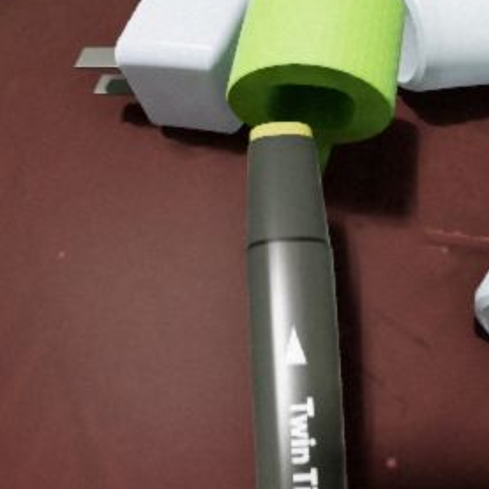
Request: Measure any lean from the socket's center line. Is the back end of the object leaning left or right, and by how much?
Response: Right, 10°
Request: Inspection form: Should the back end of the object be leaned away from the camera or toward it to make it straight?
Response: The back end should be leaned 2° away from the camera.
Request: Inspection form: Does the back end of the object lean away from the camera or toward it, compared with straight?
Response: The back end leans 2° toward the camera.
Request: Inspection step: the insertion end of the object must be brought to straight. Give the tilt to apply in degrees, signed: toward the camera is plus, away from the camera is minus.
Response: 2°
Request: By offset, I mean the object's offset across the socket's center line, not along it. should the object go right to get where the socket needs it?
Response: yes
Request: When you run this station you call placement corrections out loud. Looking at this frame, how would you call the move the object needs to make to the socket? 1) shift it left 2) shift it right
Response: 2
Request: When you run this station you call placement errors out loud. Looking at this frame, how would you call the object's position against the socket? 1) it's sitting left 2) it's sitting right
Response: 1
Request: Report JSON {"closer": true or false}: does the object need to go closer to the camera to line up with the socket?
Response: {"closer": true}
